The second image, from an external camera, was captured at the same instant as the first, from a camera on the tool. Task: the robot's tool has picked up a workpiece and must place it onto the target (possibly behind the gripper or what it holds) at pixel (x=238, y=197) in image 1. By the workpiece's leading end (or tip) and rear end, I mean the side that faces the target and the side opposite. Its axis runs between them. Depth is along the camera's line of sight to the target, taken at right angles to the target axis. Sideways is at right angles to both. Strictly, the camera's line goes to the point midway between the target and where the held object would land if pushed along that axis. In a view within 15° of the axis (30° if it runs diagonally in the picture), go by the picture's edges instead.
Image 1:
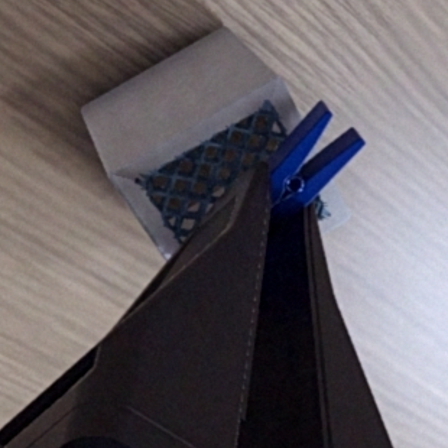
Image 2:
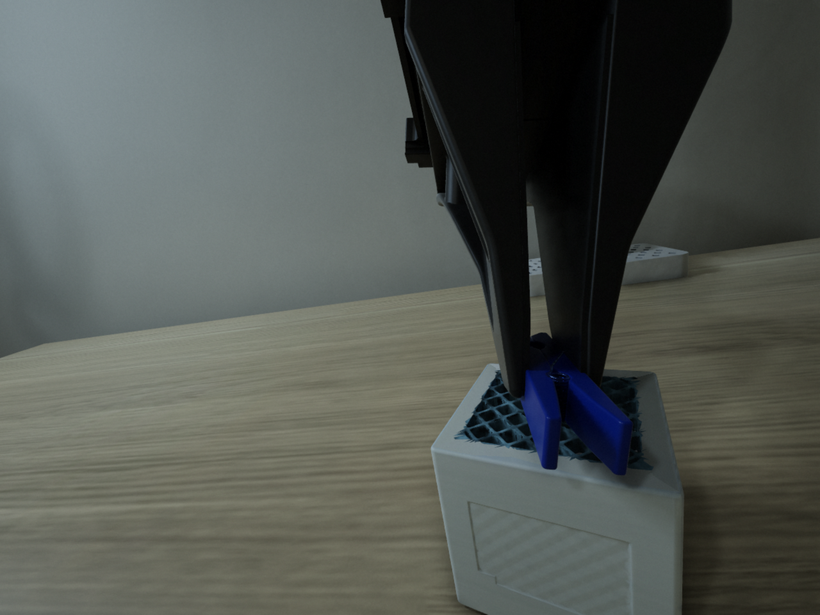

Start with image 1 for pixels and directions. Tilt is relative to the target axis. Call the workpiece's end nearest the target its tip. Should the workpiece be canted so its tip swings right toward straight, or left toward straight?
Left
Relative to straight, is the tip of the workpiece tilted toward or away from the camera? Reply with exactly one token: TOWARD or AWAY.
AWAY
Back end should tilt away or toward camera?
away
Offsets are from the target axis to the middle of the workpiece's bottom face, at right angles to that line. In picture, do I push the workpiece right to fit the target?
No
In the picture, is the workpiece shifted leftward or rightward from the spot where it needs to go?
It's shifted rightward.
